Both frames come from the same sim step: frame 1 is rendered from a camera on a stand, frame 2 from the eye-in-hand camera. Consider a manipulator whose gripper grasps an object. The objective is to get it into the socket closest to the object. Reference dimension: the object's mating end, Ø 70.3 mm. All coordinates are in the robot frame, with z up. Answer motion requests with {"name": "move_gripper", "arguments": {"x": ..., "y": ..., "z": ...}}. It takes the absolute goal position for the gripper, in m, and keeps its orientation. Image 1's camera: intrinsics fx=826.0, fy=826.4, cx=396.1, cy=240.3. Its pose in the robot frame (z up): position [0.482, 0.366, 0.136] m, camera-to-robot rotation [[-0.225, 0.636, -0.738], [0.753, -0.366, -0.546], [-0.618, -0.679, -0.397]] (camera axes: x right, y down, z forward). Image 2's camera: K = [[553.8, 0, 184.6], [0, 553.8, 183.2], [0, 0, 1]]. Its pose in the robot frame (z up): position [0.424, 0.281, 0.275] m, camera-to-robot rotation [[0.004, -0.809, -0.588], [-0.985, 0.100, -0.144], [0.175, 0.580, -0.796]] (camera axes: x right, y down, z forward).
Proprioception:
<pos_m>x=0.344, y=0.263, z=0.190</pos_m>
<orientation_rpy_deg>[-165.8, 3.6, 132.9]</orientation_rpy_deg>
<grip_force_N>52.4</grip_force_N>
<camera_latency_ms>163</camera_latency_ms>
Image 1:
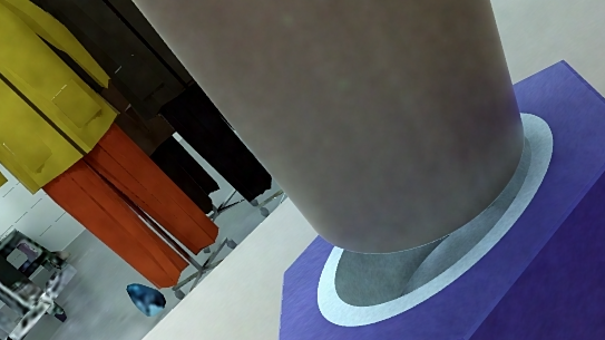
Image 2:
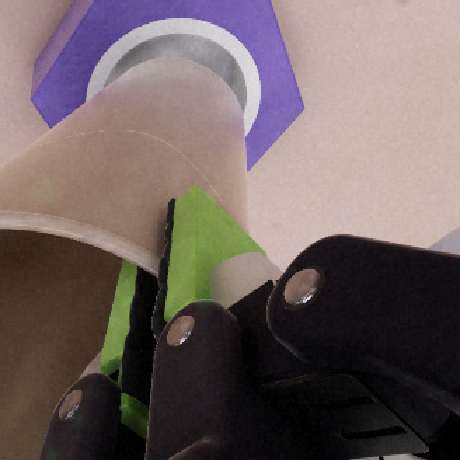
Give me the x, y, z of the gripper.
x=0.344, y=0.263, z=0.190

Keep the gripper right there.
{"name": "move_gripper", "arguments": {"x": 0.344, "y": 0.263, "z": 0.190}}

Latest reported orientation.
[-165.8, 3.6, 132.9]

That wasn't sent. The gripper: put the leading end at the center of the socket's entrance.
{"name": "move_gripper", "arguments": {"x": 0.349, "y": 0.260, "z": 0.178}}
